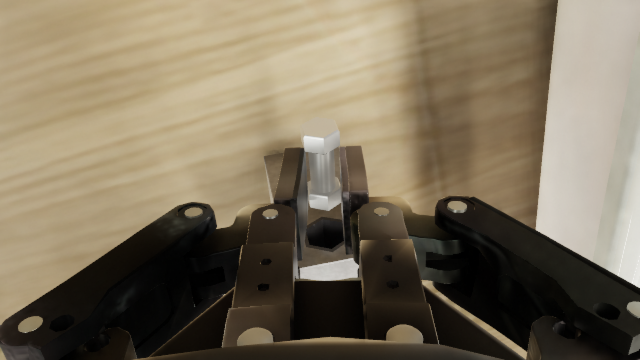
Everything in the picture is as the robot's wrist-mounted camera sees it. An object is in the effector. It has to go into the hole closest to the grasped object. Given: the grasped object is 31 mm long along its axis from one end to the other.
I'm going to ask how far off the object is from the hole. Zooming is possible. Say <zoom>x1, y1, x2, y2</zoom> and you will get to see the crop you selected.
<zoom>230, 70, 450, 290</zoom>
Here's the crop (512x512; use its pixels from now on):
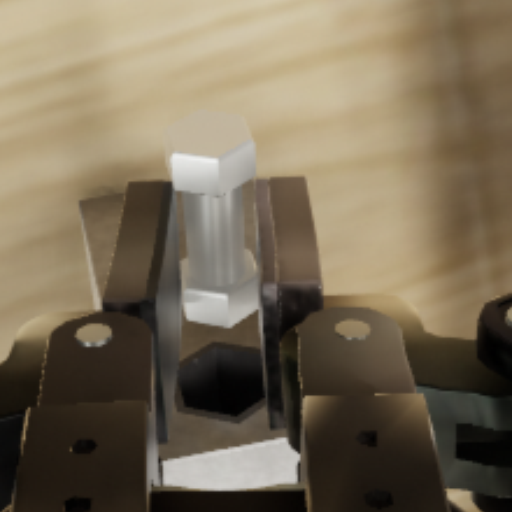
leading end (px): [220, 301]
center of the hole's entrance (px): [225, 380]
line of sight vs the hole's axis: 47 degrees
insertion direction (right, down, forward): [0.06, 0.79, 0.62]
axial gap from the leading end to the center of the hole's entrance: 10.2 mm
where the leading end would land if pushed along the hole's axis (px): [224, 351]
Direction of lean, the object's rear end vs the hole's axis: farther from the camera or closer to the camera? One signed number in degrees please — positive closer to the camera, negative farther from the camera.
+1
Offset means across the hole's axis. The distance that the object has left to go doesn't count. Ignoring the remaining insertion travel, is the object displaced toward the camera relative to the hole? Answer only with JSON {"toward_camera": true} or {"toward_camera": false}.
{"toward_camera": false}
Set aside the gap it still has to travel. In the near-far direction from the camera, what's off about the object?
It's too far from the camera.
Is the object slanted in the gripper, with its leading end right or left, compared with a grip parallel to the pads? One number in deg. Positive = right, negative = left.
0
